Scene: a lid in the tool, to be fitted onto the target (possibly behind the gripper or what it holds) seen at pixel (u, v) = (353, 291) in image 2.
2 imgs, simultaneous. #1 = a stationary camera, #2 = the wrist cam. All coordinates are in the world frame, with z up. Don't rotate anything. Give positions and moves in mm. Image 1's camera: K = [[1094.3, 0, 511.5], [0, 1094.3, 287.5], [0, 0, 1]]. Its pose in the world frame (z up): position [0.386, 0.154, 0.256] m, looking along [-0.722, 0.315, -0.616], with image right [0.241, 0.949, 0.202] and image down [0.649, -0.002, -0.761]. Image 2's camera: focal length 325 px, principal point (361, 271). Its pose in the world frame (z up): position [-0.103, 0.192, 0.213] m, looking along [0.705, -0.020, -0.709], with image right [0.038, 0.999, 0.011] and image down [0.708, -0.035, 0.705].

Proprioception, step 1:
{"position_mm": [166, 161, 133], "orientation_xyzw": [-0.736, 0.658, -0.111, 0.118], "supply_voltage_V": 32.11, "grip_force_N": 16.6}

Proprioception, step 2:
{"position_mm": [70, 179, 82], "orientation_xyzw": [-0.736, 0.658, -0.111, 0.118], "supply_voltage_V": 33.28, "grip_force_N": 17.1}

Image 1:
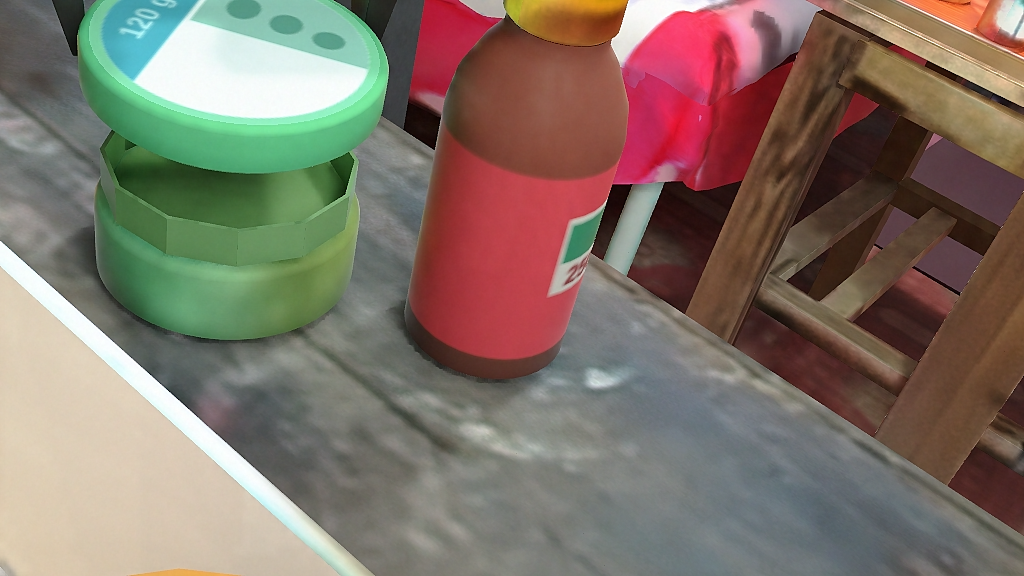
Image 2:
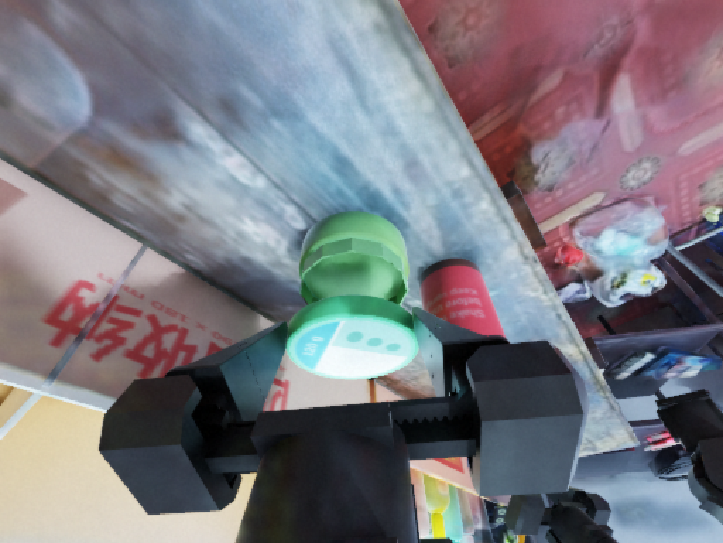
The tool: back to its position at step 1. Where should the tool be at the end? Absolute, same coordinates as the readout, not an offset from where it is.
[166, 161, 133]
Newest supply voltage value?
33.28 V
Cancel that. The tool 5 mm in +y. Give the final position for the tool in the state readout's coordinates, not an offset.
[70, 184, 82]
